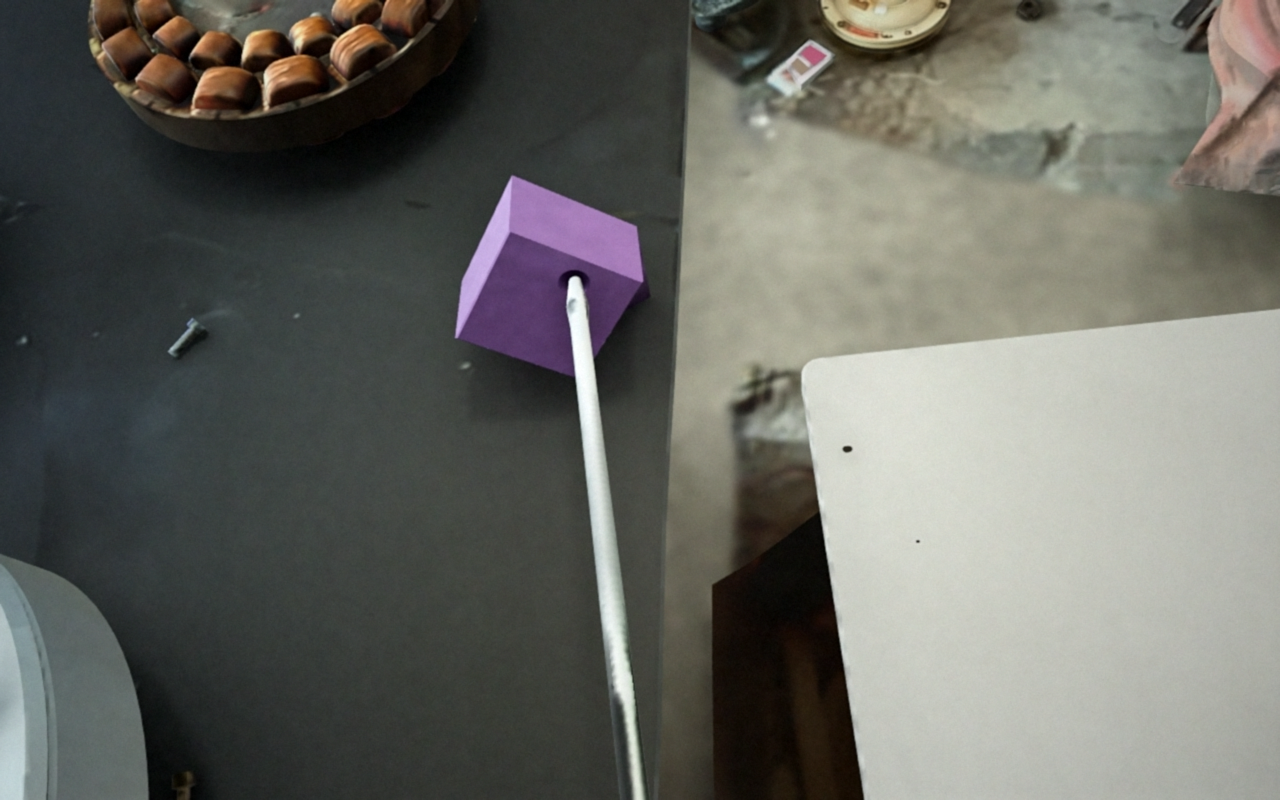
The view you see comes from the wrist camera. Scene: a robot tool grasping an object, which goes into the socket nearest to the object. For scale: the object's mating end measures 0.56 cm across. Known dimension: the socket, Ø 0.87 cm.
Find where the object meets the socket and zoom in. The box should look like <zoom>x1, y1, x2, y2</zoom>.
<zoom>500, 200, 640, 340</zoom>
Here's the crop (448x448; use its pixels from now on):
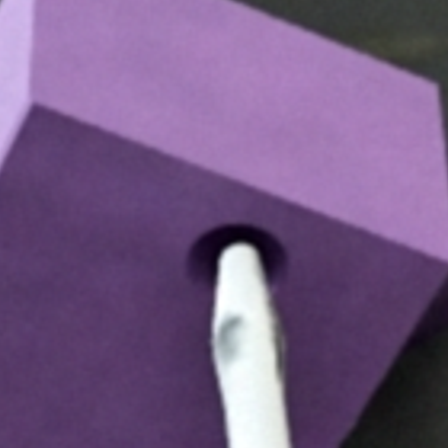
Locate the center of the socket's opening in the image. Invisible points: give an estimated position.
[237, 265]
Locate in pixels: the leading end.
[240, 260]
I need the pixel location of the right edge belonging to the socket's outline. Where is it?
[289, 264]
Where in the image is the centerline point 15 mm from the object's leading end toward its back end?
[253, 369]
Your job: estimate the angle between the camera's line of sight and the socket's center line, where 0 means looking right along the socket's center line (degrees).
37
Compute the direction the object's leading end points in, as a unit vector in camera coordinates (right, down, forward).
[-0.12, -0.67, 0.73]
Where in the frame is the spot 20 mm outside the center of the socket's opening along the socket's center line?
[241, 416]
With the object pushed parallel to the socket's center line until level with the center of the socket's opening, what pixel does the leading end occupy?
[239, 230]
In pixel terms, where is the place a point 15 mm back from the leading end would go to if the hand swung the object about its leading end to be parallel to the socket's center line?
[244, 374]
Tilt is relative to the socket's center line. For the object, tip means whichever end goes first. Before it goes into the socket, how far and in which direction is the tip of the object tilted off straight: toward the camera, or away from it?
2° away from the camera
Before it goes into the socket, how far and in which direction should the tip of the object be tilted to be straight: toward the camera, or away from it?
2° toward the camera
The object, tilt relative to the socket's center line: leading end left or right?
Left
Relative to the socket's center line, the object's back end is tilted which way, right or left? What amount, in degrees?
3° right
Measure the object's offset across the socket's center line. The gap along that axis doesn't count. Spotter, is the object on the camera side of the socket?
Yes
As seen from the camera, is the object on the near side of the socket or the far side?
near
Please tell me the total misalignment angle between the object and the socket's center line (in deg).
3
